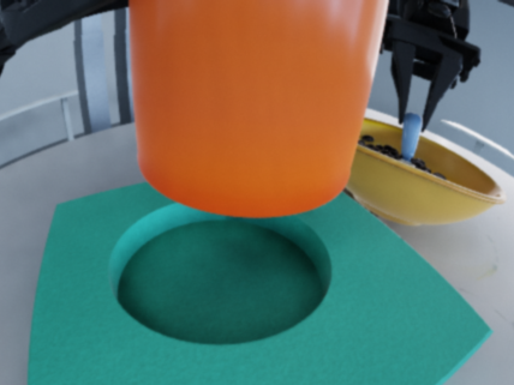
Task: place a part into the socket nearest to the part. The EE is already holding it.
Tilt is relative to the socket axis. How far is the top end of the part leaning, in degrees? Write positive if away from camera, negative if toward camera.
-15°

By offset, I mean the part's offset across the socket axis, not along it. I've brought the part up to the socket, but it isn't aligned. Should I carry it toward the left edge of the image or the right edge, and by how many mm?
The left edge, 6.8 mm

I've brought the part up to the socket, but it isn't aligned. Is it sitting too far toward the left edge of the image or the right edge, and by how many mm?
The right edge, 6.8 mm

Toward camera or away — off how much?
22.5 mm away from the camera.

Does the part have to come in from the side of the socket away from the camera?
Yes

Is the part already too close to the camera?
No
